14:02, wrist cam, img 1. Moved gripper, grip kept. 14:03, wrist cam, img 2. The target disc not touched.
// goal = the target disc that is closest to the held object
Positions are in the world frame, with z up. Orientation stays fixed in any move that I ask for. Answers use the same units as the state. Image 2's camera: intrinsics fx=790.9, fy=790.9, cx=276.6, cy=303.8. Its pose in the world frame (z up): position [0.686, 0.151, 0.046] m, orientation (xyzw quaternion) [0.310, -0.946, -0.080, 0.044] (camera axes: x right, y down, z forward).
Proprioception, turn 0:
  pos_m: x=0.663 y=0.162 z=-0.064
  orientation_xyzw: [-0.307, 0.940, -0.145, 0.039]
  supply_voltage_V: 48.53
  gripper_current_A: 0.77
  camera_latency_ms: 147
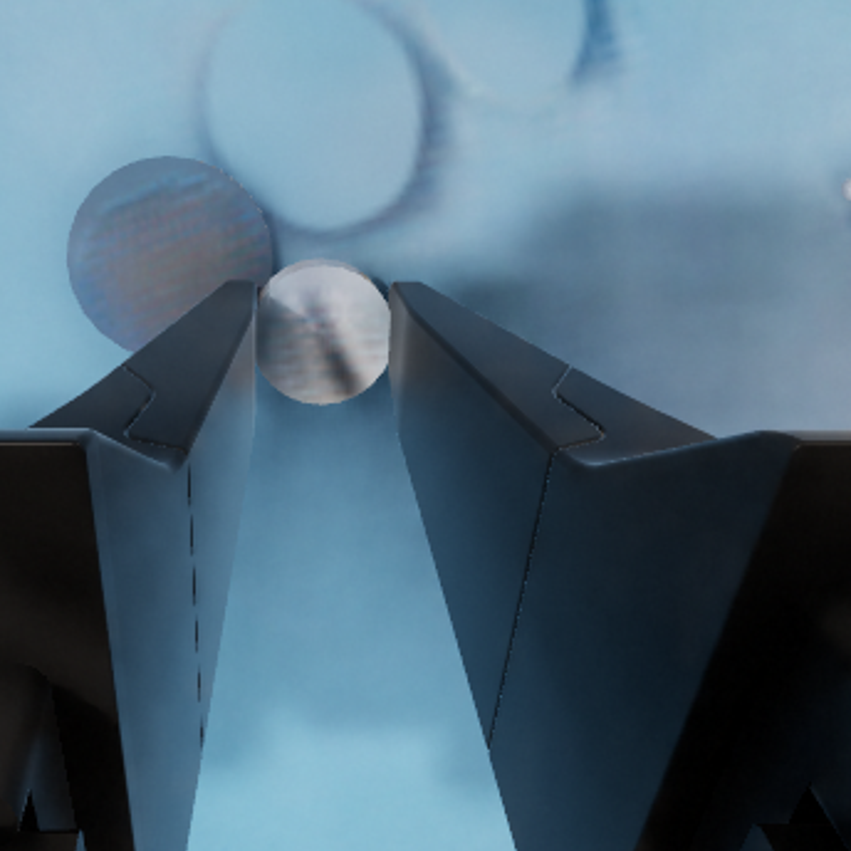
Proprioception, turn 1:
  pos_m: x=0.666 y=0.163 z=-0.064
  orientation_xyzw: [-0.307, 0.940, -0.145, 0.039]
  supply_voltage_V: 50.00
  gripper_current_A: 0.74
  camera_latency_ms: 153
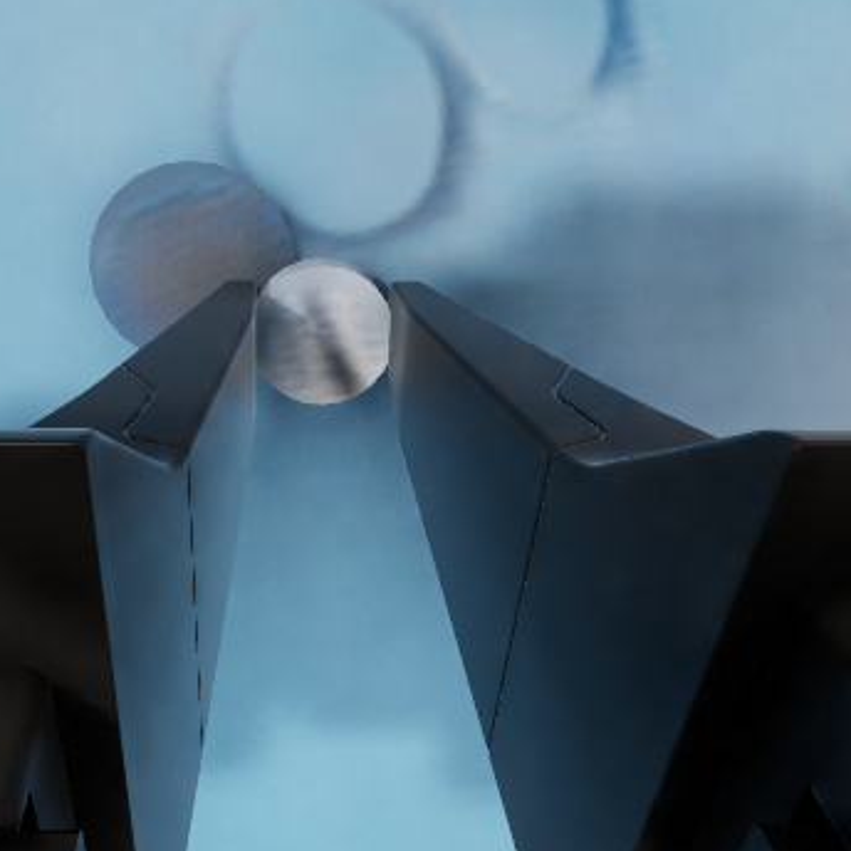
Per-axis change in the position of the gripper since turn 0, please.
x=0.003 y=0.001 z=0.000

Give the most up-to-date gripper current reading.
0.74 A

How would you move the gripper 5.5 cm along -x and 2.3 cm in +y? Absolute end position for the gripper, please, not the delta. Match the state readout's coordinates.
x=0.611 y=0.186 z=-0.064

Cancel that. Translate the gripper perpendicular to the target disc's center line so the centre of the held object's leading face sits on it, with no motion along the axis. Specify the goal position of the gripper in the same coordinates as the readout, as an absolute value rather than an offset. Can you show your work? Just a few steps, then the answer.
Now at x=0.666 y=0.163 z=-0.064
Move by x=0.020 y=0.004 z=0.000
x: 0.666 + 0.020 = 0.686
y: 0.163 + 0.004 = 0.167
z: -0.064 + 0.000 = -0.064
=> x=0.686 y=0.167 z=-0.064
